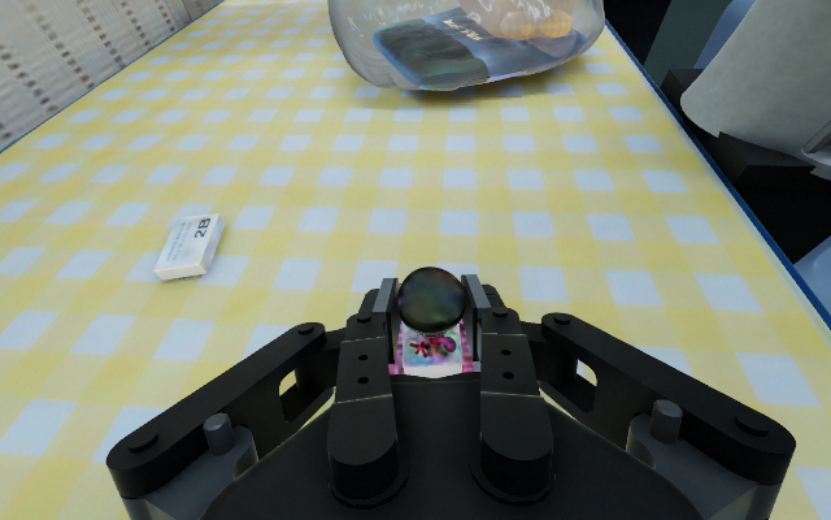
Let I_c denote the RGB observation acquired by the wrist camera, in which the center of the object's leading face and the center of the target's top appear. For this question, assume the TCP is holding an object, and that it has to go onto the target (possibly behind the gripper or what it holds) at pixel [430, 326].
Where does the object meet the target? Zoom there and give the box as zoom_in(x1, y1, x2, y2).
zoom_in(370, 250, 520, 400)
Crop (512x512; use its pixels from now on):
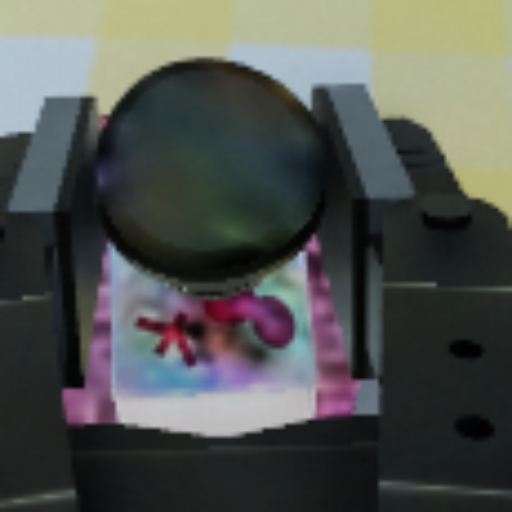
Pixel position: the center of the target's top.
[207, 259]
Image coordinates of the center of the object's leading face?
[207, 230]
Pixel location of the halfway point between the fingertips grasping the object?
[207, 176]
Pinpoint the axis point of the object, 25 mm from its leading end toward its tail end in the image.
[205, 165]
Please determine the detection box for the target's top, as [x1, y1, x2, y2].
[108, 141, 322, 397]
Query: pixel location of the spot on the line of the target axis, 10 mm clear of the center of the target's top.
[206, 227]
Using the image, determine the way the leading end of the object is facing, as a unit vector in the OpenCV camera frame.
[0.05, 0.48, 0.88]
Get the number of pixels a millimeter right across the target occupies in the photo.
6.5
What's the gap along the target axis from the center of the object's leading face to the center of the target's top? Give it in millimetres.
12 mm
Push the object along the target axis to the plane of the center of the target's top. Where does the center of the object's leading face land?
[209, 270]
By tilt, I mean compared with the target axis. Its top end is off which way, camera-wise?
Toward the camera.
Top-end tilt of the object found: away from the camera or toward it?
The top end is tilted 11° toward the camera.
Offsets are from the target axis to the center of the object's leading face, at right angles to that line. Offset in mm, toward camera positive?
2 mm
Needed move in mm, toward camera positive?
-2 mm
